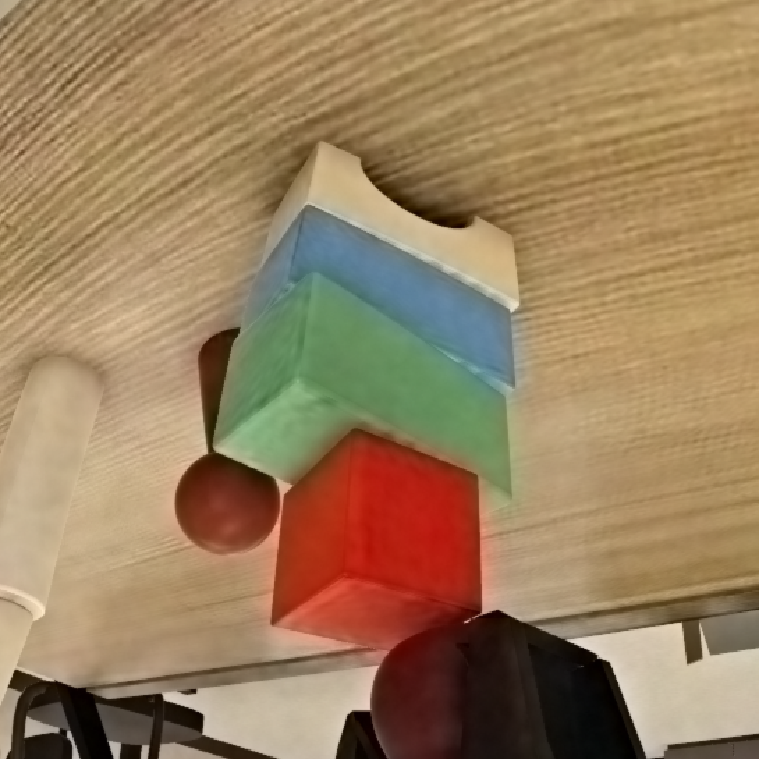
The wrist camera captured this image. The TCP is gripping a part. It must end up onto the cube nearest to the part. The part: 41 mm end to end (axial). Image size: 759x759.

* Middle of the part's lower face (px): (454,661)
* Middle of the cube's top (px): (373,621)
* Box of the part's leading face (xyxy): [376, 619, 531, 696]
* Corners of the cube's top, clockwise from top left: (268,626), (340,573), (488,615), (399,657)
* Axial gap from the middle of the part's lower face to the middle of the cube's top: 6.1 mm
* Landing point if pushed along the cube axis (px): (454,631)
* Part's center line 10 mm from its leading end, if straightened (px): (453,713)

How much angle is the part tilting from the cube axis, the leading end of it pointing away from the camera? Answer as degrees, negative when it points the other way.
+10

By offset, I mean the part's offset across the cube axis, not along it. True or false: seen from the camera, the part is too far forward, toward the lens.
False

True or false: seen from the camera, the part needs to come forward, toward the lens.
True

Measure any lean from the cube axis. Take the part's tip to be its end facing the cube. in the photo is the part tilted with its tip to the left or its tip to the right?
left

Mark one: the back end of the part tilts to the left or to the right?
right
